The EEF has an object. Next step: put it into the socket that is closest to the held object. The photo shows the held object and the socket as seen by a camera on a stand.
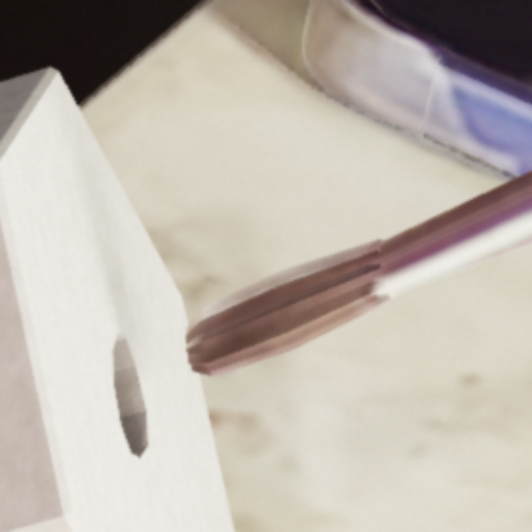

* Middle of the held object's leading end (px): (190, 350)
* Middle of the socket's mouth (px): (130, 398)
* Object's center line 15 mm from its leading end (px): (363, 277)
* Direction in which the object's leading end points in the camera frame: [-0.87, 0.38, 0.32]
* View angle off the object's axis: 70.8 degrees
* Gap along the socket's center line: 4.8 mm
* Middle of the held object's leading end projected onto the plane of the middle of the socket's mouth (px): (132, 367)
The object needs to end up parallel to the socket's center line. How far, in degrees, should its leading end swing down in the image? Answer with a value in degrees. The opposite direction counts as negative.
-6.2
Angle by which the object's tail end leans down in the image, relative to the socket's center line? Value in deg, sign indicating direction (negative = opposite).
-6.2
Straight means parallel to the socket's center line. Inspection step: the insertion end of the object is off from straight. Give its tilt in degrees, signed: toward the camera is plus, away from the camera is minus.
-6.1°
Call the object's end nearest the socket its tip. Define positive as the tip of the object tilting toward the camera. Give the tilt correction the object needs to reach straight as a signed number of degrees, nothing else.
6.1
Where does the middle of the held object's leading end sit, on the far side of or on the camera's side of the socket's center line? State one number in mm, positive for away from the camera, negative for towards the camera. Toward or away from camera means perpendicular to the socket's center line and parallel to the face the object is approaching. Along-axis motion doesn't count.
3.4
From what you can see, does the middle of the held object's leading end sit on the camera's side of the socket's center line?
No
